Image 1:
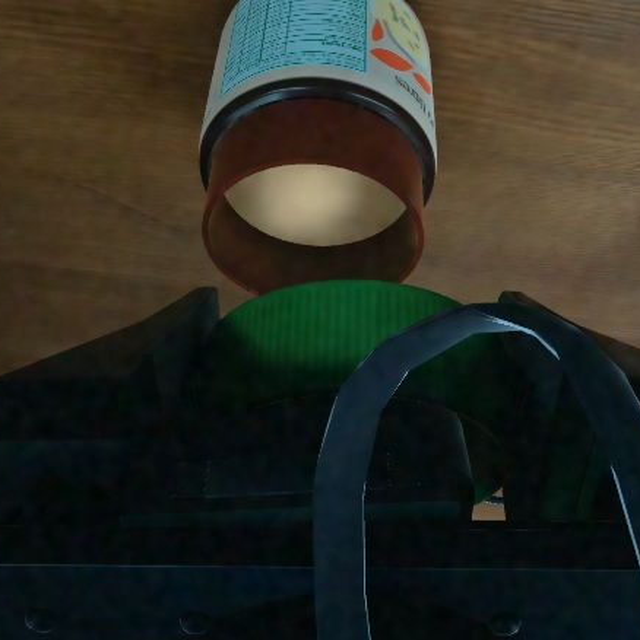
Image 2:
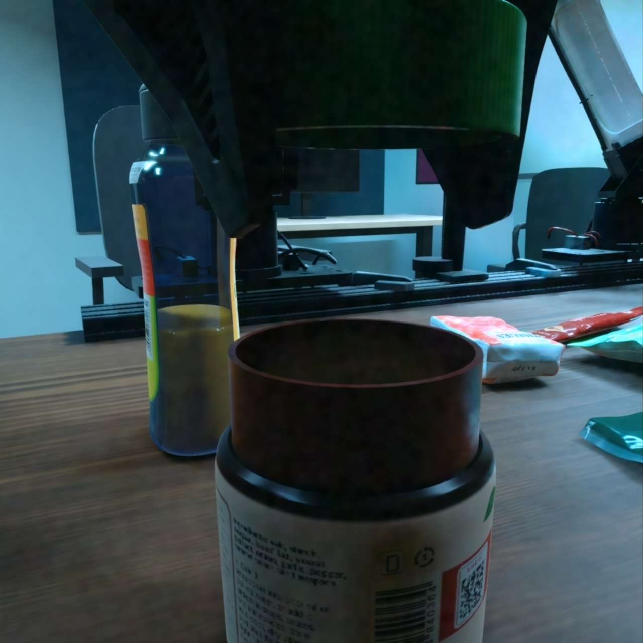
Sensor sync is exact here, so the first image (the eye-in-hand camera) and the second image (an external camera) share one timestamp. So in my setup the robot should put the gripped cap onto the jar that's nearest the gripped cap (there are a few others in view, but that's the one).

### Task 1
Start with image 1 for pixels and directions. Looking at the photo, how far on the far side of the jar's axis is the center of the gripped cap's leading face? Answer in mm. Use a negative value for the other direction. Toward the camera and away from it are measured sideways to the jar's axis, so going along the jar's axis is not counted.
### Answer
-11
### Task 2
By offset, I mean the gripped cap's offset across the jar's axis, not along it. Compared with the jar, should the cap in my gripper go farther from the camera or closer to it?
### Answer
It should go farther from the camera.
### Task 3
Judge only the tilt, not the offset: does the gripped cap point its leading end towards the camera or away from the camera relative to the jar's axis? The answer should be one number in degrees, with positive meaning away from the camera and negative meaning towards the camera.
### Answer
-1
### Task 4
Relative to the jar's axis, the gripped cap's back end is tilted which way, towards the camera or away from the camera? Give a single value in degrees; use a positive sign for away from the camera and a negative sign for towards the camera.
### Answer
1
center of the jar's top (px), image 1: (313, 241)
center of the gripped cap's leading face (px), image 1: (354, 372)
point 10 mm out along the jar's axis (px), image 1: (311, 270)
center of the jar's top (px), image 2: (353, 345)
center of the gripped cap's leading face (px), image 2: (372, 140)
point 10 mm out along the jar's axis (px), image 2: (353, 304)
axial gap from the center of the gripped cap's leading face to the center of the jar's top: 48 mm
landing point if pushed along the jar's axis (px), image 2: (370, 330)
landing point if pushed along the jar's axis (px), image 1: (358, 215)
